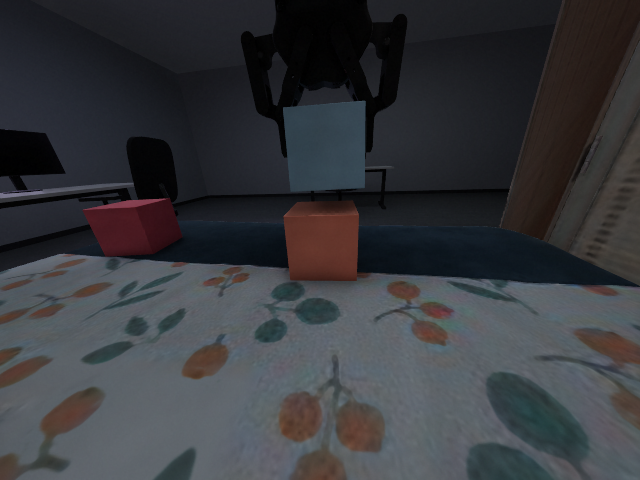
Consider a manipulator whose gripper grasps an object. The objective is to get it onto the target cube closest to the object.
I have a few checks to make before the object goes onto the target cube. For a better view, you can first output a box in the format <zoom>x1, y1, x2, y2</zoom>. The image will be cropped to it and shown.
<zoom>260, 100, 400, 240</zoom>
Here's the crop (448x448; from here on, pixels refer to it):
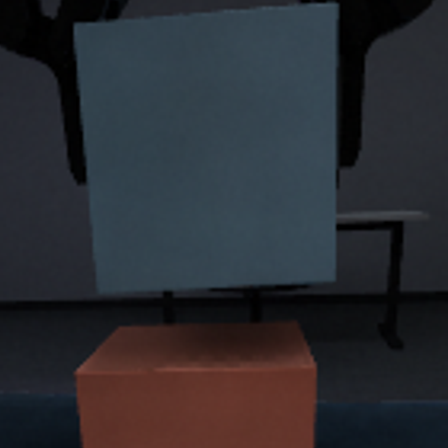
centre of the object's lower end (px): (217, 287)
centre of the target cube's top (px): (201, 342)
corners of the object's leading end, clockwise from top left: (97, 294), (134, 291), (308, 283), (336, 282)
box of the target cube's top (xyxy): [71, 320, 318, 372]
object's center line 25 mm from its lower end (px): (214, 210)
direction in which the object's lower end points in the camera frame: [0.05, 0.97, 0.25]
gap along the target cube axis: 0.0162 m
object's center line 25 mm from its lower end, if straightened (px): (215, 210)
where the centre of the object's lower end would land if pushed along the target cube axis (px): (219, 334)
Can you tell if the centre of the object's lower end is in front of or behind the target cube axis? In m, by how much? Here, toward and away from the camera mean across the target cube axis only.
Can't tell exactly from this view: somewhere between 0.0020 m in front and 0.0190 m behind. I'd look again from closer, or from another side.
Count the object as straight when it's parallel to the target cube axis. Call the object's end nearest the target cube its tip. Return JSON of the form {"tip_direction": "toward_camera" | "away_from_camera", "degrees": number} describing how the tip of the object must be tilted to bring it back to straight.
{"tip_direction": "away_from_camera", "degrees": 7}
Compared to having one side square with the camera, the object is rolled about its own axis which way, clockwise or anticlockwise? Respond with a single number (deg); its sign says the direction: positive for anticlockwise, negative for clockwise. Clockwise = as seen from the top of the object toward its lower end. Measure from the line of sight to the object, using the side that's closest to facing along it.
-1
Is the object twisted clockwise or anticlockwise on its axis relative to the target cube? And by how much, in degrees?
1° anticlockwise
